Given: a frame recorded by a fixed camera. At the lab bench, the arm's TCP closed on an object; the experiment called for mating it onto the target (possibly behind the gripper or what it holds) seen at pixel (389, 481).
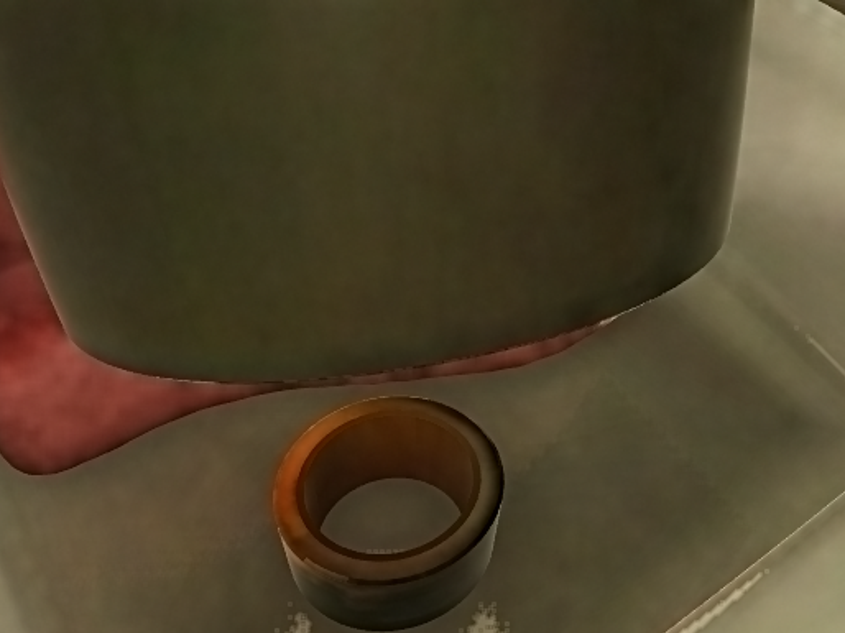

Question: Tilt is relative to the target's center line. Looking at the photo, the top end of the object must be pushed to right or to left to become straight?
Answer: right

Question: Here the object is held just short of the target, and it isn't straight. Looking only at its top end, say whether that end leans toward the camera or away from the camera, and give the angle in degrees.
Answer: Away from the camera, 13°

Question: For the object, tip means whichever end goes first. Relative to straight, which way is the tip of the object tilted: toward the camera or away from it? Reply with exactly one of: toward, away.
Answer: toward

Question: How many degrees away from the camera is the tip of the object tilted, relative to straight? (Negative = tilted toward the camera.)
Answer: -13°
